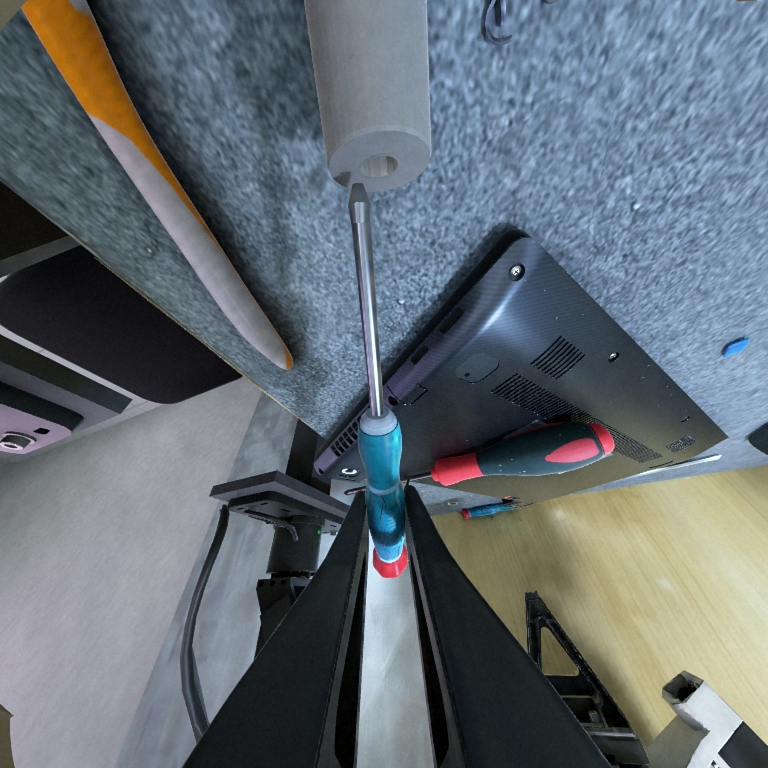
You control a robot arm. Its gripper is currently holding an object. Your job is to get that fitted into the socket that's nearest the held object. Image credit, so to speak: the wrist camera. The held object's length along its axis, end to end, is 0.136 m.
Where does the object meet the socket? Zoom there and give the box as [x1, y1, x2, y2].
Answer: [240, 90, 500, 350]
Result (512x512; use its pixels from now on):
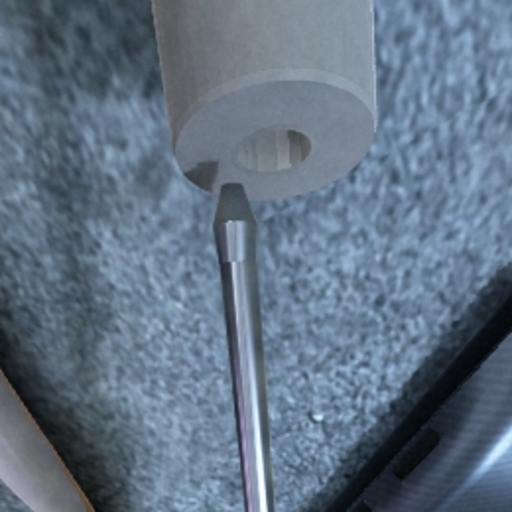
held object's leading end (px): (231, 185)
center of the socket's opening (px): (274, 152)
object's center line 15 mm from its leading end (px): (249, 364)
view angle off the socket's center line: 65°
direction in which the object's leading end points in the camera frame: [-0.07, -0.87, -0.49]
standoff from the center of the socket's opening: 2.9 mm
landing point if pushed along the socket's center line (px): (226, 145)
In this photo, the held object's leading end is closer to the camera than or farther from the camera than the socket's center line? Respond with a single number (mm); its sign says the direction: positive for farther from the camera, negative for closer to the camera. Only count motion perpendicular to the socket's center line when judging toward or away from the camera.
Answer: -2.0
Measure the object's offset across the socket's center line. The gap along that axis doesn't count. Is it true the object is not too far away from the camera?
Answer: Yes
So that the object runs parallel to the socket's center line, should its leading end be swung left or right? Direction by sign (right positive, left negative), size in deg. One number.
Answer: -1
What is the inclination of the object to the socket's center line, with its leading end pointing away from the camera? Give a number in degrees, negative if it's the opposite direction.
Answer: -11
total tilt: 11°
